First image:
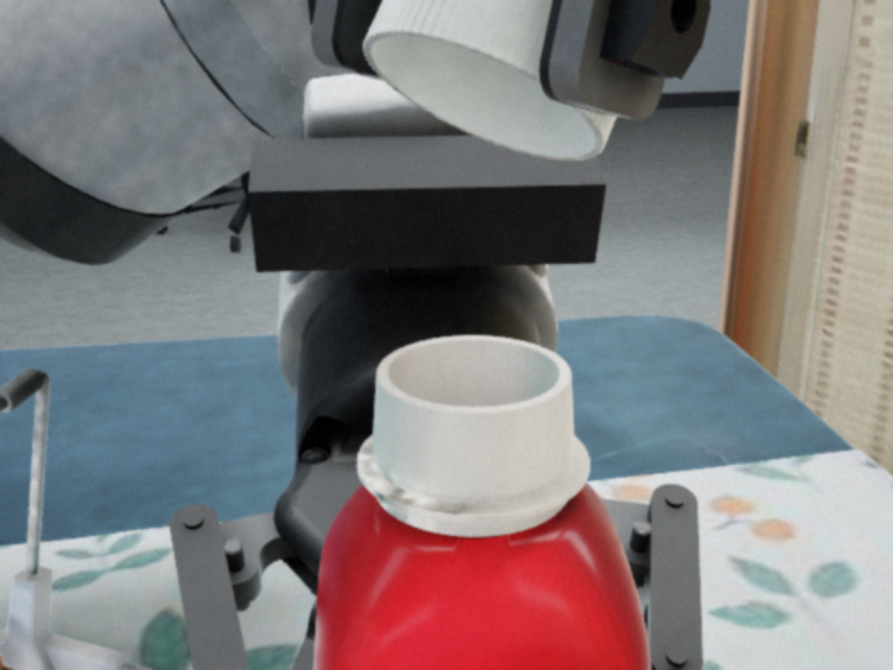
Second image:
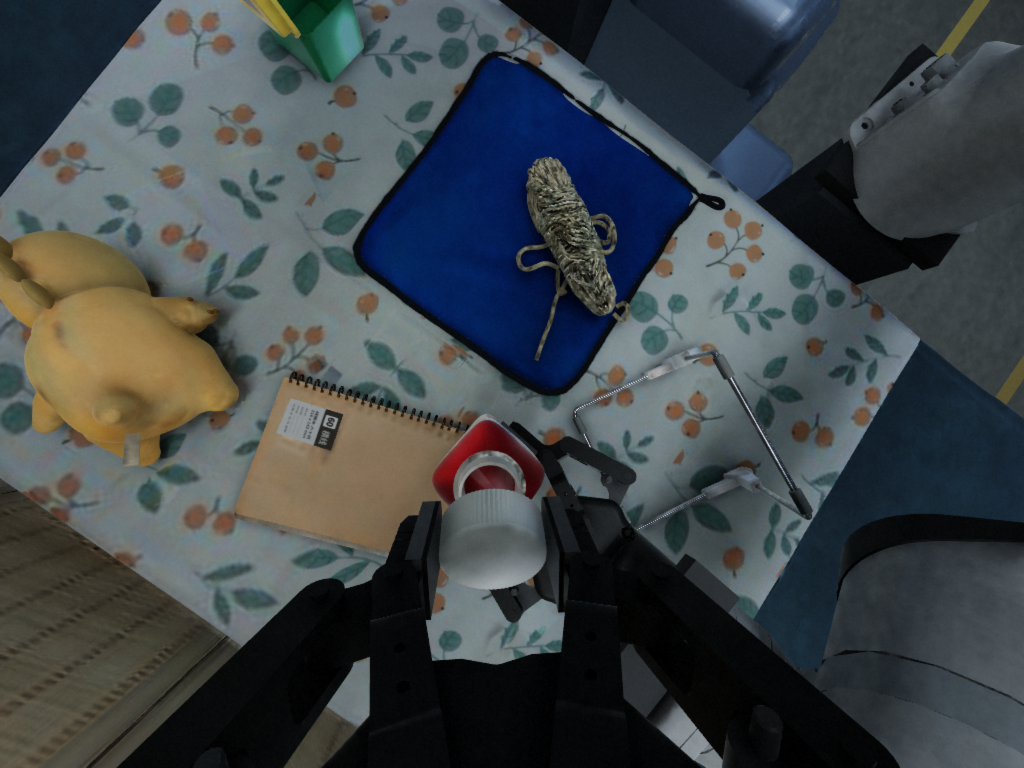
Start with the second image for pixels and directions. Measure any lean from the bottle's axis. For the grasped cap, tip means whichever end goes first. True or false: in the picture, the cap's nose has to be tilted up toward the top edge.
False
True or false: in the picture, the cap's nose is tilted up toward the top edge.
True
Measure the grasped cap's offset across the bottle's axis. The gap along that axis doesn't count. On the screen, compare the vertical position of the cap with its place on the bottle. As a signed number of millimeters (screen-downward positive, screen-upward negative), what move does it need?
-2 mm
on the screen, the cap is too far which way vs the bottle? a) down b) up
a
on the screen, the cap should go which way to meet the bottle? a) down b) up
b
